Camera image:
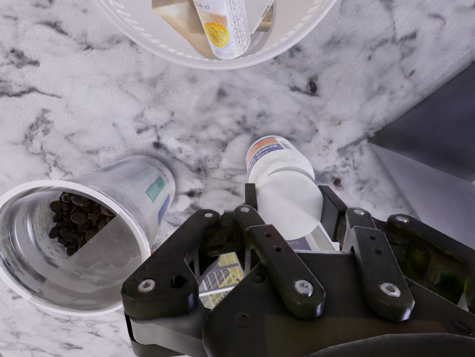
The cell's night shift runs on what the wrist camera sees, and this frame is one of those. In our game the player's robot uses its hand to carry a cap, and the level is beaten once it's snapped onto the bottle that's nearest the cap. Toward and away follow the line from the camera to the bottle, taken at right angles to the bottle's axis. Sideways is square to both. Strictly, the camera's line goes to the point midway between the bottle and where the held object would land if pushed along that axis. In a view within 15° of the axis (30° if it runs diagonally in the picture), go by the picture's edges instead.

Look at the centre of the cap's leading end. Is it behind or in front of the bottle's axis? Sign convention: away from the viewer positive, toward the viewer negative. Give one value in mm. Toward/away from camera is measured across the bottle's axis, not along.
+4.0
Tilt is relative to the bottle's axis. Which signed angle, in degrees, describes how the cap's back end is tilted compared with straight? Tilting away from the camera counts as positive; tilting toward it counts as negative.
-3°
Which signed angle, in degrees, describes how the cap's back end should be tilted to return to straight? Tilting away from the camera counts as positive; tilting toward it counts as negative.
+3°
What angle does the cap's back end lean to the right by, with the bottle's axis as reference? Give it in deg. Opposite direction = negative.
0
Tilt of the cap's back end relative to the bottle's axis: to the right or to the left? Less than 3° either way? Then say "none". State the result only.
none
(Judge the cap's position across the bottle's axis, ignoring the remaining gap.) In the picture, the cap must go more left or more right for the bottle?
More right
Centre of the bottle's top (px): [287, 194]
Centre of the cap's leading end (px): [285, 202]
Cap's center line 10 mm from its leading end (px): [288, 208]
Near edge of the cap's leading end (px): [272, 173]
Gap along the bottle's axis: 2.2 mm
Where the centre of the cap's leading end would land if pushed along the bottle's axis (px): [285, 201]
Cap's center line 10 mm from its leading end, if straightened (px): [288, 209]
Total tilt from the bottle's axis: 3°
